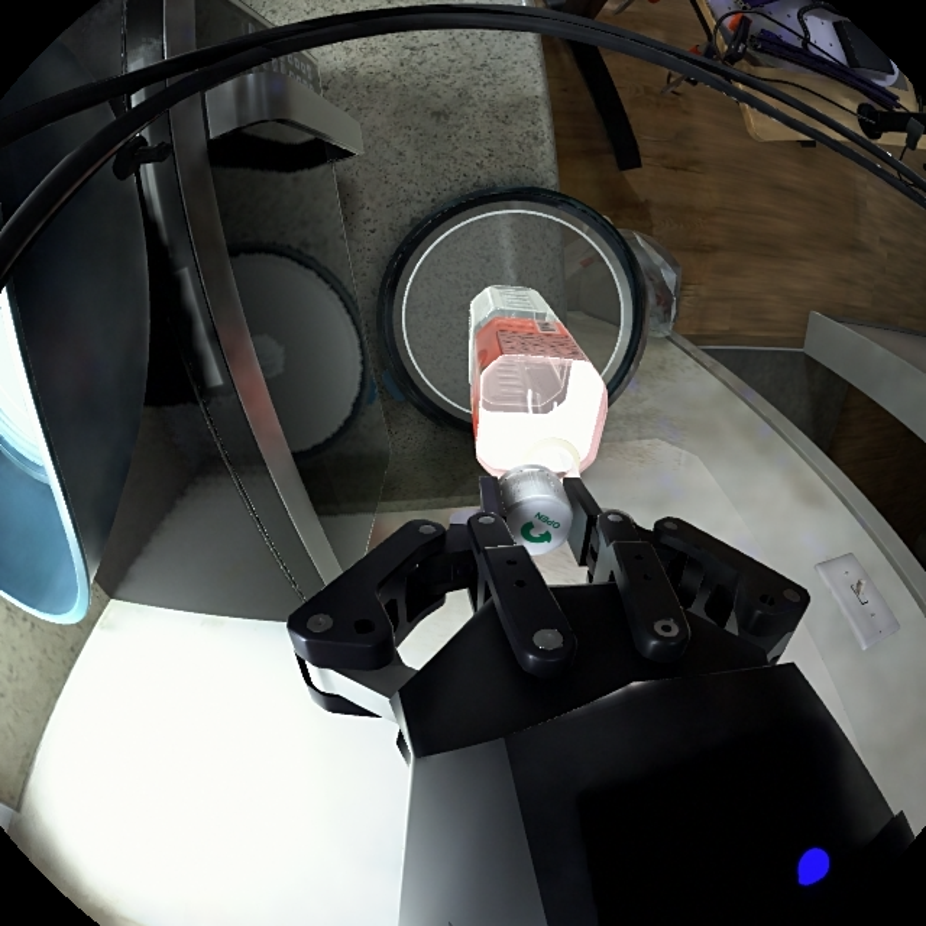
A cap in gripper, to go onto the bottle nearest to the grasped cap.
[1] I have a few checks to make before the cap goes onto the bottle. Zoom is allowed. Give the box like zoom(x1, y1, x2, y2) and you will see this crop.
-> zoom(430, 390, 670, 630)
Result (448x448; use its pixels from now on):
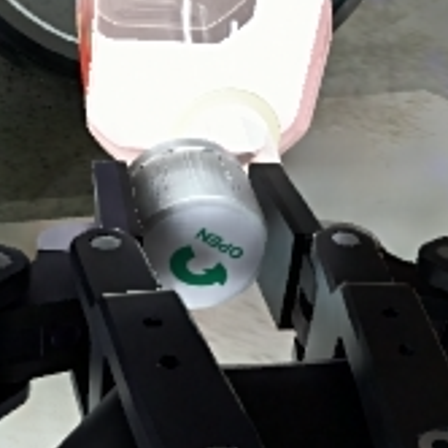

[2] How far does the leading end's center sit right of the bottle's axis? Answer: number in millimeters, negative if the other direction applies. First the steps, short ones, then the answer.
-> Leading end at (181, 196), bottle at (239, 187)
Gap along the axis ≈ 16.3 mm
Pushed straight on, it lands at (174, 154)
Its miss has a component of 56.8 px left
Scale that way ≈ 3.92 px/mm
Offset = 56.8 / 3.92 = 14.5 mm
Answer: -14.5

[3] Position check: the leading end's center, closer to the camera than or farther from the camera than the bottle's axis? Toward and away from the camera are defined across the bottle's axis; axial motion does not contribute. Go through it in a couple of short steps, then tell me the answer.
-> Leading end at (181, 196), bottle at (239, 187)
Gap along the axis ≈ 16.3 mm
Pushed straight on, it lands at (174, 154)
Its miss has a component of 47.2 px closer to the camera
Scale that way ≈ 3.08 px/mm
Offset = 47.2 / 3.08 = 15.3 mm
Answer: closer

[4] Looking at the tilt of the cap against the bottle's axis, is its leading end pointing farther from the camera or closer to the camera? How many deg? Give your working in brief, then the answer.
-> If it were straight, the cap would be seen about 40° from end-on
It's seen about 34° from end-on
Its rear end leans 40 - 34 = 6° closer to the camera, so its leading end points farther from the camera
Answer: farther, 6°

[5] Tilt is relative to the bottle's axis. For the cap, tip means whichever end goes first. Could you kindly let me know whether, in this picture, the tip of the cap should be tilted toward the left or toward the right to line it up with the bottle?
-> The tip should be tilted toward the right.

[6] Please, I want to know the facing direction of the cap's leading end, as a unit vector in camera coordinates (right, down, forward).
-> [0.00, -0.48, 0.88]

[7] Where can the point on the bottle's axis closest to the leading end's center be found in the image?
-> (251, 229)

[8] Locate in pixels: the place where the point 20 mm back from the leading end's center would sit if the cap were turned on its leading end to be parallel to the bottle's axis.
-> (191, 256)
